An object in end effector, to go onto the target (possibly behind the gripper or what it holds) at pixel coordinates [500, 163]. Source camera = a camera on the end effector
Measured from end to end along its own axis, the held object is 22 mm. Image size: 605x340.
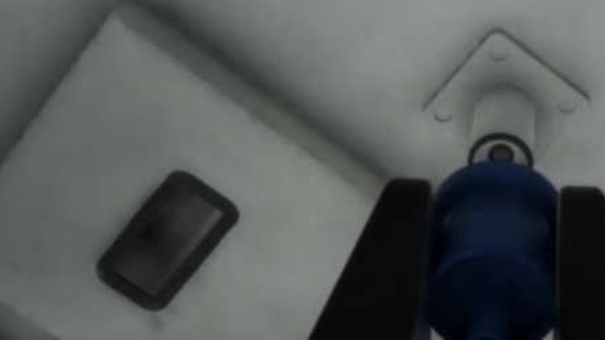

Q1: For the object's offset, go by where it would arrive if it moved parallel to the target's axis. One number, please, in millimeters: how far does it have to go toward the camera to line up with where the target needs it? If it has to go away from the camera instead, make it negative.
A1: -8 mm
